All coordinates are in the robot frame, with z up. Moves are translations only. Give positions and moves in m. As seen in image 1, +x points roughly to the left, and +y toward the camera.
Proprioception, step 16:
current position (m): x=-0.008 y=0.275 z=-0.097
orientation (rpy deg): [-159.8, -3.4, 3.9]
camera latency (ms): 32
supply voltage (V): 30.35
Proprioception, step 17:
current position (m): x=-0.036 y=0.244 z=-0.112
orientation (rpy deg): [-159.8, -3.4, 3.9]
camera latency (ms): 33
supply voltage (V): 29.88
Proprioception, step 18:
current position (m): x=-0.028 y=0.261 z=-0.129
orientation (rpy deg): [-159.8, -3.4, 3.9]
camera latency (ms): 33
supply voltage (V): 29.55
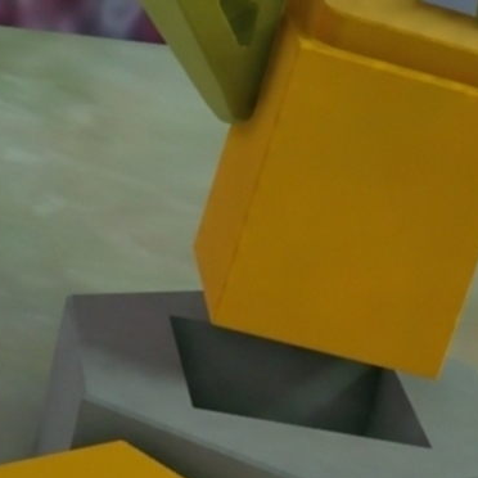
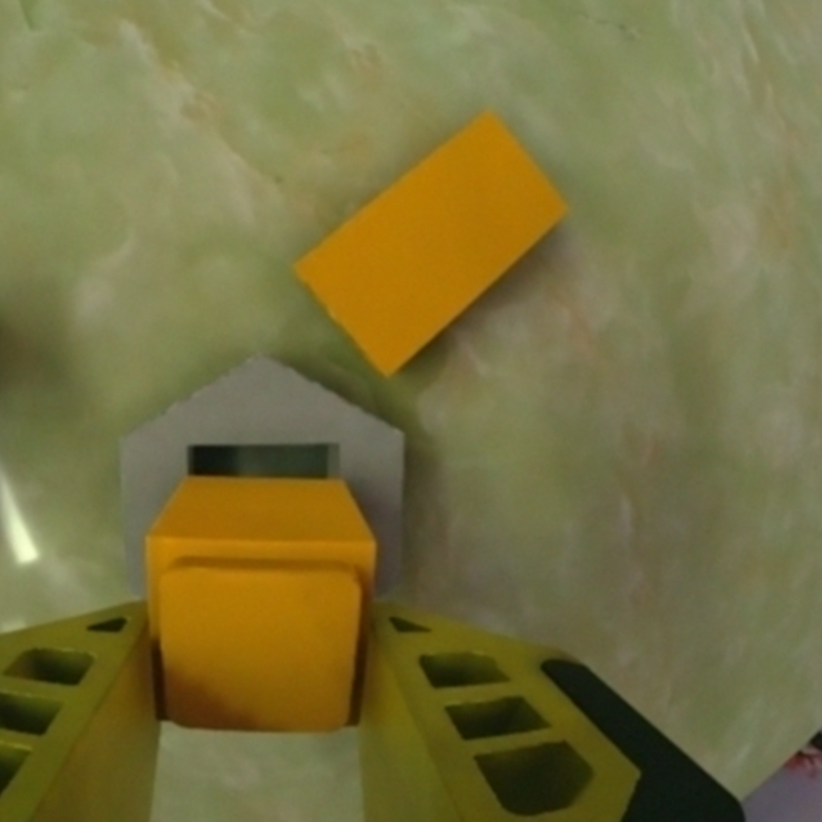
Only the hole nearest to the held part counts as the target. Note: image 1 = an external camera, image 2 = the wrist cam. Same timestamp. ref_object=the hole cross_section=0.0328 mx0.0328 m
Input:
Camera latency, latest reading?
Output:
33 ms
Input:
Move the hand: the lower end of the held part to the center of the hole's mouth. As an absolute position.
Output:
x=-0.028 y=0.266 z=-0.137
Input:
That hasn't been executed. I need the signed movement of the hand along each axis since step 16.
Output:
x=-0.020 y=-0.014 z=-0.032
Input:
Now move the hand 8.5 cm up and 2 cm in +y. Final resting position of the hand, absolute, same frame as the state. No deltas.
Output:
x=-0.028 y=0.281 z=-0.044
